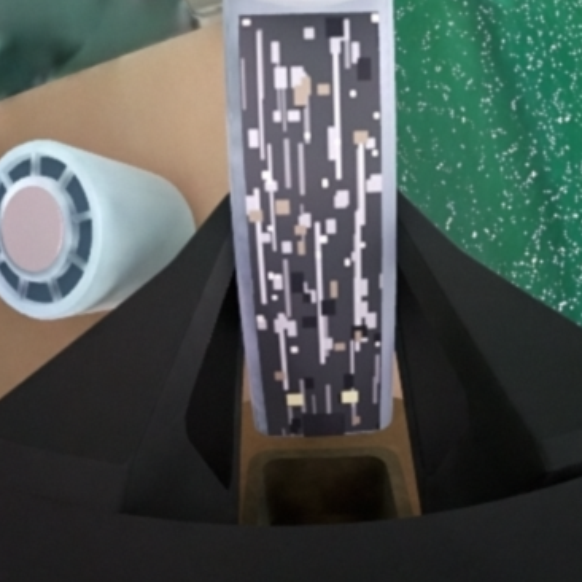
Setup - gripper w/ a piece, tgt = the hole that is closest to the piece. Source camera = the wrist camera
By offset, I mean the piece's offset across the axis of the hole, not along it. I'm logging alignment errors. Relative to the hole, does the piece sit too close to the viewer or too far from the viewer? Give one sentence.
It sits too far from the viewer.
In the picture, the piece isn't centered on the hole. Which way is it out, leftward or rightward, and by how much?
Leftward, 1 mm
